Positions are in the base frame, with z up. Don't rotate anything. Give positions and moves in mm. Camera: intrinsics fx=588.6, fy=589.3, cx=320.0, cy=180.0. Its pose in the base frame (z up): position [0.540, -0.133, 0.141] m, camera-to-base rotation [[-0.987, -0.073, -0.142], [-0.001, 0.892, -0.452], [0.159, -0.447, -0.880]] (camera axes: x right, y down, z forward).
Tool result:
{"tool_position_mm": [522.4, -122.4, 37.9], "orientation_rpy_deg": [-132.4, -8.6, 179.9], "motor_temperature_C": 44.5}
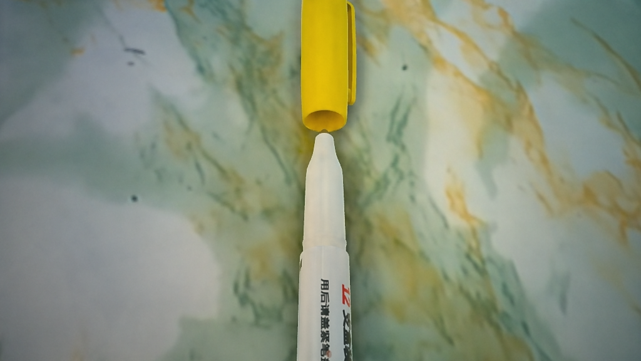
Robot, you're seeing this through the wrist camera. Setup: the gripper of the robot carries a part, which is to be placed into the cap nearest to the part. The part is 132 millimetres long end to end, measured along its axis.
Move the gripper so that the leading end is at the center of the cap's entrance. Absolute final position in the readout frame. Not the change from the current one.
[522.1, -125.7, 36.4]
